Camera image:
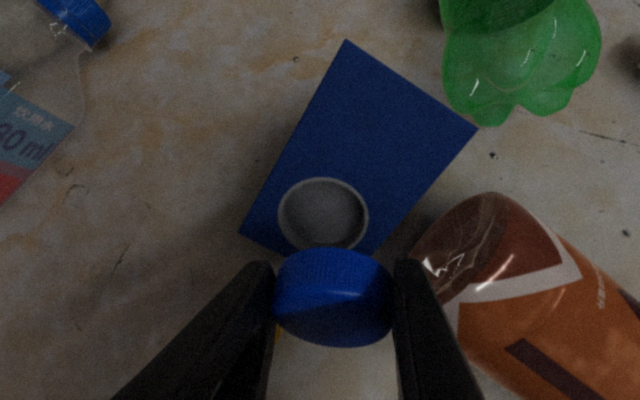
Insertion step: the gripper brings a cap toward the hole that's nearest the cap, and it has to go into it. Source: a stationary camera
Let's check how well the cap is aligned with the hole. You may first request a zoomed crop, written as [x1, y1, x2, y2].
[170, 120, 400, 350]
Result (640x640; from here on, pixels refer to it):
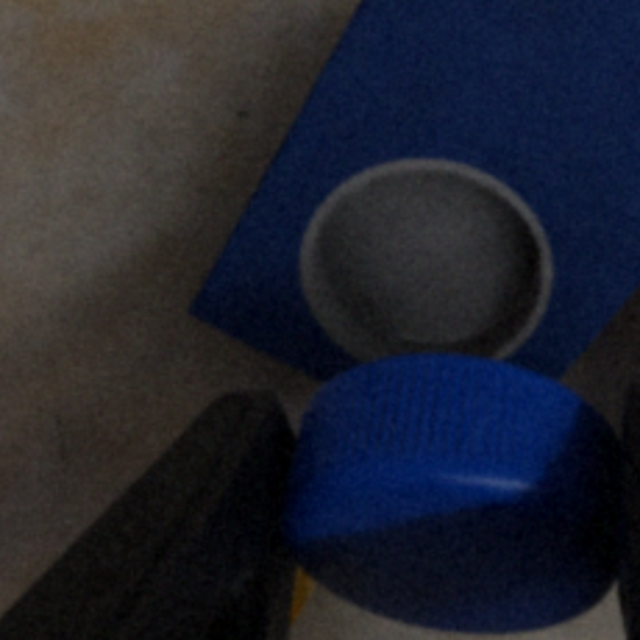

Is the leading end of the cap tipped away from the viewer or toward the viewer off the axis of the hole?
Toward

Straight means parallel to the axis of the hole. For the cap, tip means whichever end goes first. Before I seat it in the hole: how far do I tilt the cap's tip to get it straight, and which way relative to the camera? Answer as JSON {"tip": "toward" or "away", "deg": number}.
{"tip": "away", "deg": 17}

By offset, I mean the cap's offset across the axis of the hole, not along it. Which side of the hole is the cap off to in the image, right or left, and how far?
Right, 5 mm

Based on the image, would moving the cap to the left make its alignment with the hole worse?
No
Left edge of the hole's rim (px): (310, 266)

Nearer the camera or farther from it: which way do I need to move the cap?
Farther from it.

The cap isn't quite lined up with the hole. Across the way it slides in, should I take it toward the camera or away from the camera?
away
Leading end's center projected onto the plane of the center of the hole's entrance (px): (466, 266)
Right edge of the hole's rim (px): (541, 286)
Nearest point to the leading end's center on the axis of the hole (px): (401, 463)
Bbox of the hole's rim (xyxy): [310, 168, 541, 371]
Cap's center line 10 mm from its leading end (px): (445, 556)
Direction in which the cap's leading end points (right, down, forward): [0.14, -0.68, 0.72]
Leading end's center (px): (458, 452)
